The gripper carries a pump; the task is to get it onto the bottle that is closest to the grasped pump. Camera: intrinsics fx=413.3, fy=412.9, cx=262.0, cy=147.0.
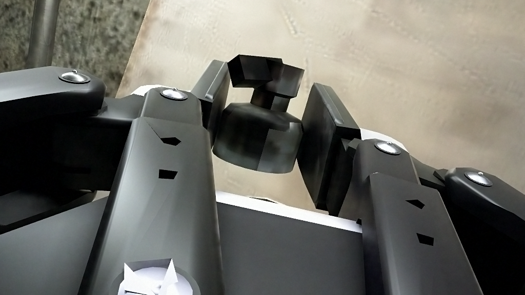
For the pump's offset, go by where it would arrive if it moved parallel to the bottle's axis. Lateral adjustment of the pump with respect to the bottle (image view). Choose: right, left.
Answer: Right
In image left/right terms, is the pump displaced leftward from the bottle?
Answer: Yes
